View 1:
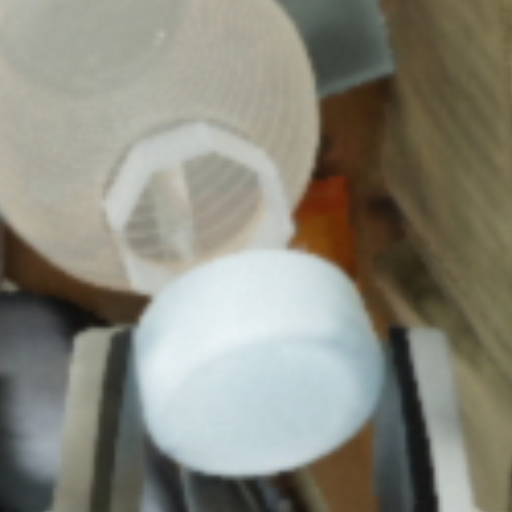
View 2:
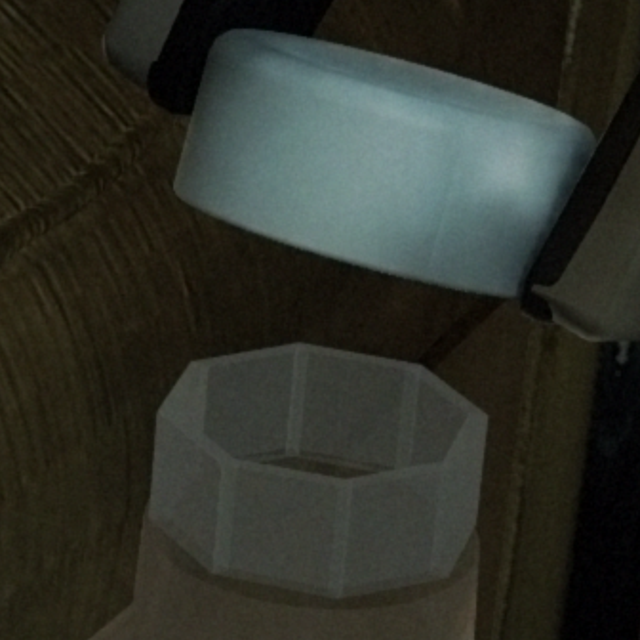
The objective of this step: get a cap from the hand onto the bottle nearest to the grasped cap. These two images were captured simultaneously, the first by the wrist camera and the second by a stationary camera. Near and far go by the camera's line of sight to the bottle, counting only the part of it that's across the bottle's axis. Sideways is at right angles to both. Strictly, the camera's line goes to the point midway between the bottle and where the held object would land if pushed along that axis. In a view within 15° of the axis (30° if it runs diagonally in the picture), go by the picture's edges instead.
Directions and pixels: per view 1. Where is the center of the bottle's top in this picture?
(205, 230)

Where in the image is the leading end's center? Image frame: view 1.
(248, 333)

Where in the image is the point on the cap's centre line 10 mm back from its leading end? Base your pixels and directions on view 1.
(266, 392)

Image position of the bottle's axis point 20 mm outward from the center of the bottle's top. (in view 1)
(238, 298)

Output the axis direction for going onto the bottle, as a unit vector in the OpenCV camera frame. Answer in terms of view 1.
[-0.24, -0.36, 0.90]

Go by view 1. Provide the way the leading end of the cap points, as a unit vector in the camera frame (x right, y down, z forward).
[-0.22, -0.64, 0.74]

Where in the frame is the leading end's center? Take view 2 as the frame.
(364, 244)

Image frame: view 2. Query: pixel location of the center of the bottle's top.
(323, 411)

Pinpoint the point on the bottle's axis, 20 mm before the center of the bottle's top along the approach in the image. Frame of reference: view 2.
(351, 161)

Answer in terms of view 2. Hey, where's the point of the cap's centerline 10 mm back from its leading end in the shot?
(399, 115)

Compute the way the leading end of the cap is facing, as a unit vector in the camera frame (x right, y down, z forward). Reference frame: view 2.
[-0.25, 0.95, 0.21]

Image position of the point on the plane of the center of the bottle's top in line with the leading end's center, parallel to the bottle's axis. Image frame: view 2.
(352, 348)

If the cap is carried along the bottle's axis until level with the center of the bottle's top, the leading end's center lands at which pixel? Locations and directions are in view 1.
(234, 303)

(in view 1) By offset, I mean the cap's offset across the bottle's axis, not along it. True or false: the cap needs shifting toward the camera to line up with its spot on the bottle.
True

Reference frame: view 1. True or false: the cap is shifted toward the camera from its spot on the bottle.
False

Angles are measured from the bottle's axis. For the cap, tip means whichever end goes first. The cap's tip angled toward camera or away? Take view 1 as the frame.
toward

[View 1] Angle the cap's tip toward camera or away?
away
